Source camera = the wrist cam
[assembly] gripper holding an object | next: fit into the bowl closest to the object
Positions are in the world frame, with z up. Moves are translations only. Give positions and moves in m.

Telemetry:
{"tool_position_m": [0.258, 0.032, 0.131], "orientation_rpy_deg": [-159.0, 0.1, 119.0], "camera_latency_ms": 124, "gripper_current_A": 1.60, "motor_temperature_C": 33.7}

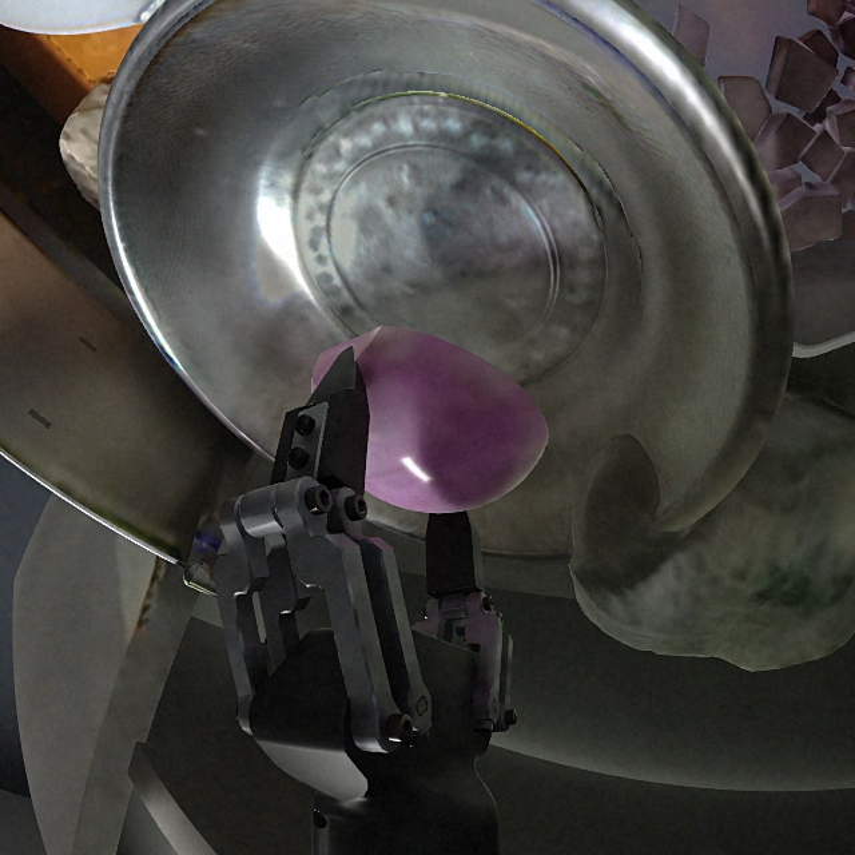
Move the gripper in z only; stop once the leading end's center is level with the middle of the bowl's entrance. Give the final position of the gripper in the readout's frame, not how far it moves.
[0.258, 0.032, 0.100]

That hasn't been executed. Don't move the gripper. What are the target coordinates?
[0.258, 0.032, 0.131]

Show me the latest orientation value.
[-159.0, 0.1, 119.0]
